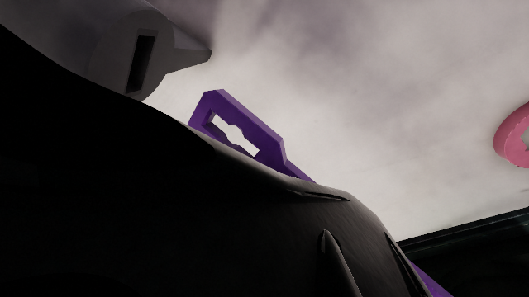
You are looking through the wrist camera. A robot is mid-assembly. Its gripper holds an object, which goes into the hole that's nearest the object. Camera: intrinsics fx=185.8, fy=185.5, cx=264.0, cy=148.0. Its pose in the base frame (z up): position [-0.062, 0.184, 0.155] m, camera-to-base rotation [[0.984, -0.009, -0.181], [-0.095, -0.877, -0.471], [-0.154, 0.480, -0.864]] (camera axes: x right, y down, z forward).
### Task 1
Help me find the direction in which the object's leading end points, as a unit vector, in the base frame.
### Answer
[-0.75, 0.64, -0.18]
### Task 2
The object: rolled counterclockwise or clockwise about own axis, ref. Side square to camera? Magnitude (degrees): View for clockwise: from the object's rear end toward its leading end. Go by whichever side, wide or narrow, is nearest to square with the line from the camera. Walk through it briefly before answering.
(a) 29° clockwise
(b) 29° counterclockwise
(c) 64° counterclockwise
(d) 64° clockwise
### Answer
Across its leading end, its midline runs from (190, 124) to (210, 87)
Square to the camera, that would run from (184, 124) to (215, 89)
So it's rolled about 29° counterclockwise
Answer: b
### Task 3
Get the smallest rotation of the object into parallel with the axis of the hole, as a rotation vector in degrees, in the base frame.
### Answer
[7, 8, 1]
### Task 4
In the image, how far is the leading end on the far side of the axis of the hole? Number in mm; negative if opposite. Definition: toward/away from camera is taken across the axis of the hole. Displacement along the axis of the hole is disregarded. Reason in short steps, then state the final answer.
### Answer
Leading end at (200, 106), hole at (139, 66)
Gap along the axis ≈ 25.7 mm
Pushed straight in, it lands at (133, 62)
Its miss has a component of 7.4 px toward the camera
Scale that way ≈ 1.88 px/mm
Offset = 7.4 / 1.88 = 3.9 mm
Answer: -3.9
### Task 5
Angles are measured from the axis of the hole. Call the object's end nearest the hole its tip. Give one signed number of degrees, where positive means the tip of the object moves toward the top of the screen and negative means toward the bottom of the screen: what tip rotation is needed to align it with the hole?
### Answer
-6
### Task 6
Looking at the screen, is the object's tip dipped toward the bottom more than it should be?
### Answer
No
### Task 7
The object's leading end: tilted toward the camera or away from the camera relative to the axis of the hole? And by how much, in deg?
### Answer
Away, 9°
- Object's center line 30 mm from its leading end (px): (264, 160)
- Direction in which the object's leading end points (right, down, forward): [-0.77, -0.64, -0.01]
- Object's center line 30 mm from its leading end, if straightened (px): (268, 152)
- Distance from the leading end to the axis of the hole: 3.9 mm
